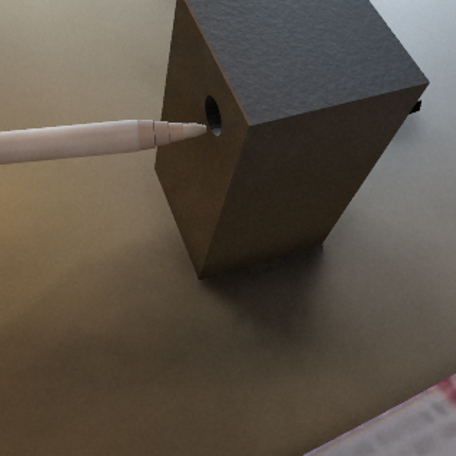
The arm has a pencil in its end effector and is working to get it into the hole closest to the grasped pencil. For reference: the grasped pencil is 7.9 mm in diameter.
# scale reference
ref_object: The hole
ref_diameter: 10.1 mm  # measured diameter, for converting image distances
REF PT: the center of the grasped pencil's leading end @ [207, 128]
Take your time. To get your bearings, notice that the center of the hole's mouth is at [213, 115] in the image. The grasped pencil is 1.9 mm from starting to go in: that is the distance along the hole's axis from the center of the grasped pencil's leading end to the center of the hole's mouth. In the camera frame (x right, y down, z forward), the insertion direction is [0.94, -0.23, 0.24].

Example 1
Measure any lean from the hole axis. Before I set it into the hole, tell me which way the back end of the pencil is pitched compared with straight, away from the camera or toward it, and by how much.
Away from the camera by 14°

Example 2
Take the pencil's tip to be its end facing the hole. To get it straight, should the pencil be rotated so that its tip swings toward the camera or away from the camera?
Away from the camera

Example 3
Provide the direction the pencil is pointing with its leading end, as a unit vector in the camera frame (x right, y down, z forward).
[1.00, -0.09, 0.00]

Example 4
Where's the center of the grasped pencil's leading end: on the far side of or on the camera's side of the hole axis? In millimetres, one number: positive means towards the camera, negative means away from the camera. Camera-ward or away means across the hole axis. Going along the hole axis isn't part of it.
-1

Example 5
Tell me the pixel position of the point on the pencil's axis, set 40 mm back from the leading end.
[45, 144]

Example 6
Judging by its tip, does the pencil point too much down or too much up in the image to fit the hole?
down

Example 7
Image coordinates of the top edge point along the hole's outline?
[208, 95]

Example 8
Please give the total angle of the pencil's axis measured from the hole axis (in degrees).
16°

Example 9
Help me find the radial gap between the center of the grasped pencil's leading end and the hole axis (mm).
3 mm
